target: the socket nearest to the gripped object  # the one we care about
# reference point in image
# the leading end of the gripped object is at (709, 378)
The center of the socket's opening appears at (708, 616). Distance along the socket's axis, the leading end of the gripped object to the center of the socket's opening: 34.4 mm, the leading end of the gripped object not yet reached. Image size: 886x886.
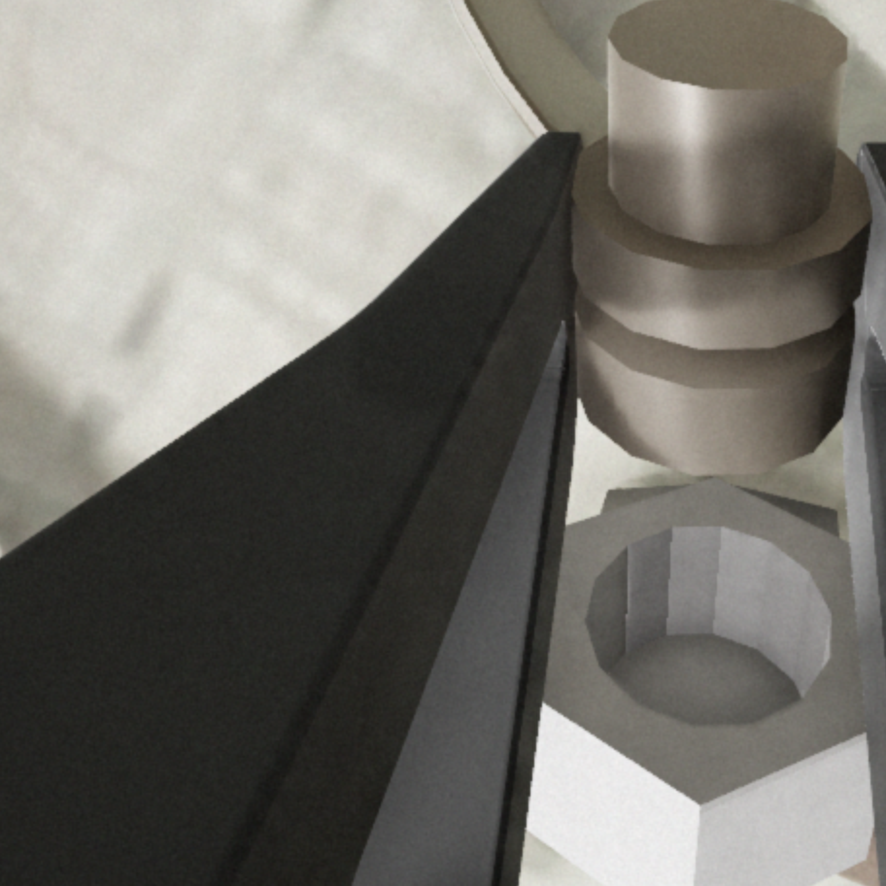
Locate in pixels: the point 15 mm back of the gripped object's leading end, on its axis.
(720, 220)
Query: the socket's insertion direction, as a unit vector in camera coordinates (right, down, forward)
[-0.03, 0.85, 0.53]
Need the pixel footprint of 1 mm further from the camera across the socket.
8.0
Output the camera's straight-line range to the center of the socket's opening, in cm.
12.0 cm
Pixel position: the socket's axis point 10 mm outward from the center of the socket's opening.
(714, 546)
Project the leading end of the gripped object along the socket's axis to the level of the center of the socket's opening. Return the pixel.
(689, 659)
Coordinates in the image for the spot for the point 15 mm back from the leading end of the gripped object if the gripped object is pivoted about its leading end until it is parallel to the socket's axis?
(720, 217)
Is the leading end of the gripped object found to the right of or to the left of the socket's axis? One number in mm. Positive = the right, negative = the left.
-1.5
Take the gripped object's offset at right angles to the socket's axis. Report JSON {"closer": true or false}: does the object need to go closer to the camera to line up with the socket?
{"closer": false}
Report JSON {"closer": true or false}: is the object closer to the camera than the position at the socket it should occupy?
{"closer": true}
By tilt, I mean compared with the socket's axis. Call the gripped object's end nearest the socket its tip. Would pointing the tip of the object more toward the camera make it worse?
No
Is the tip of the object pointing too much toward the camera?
No
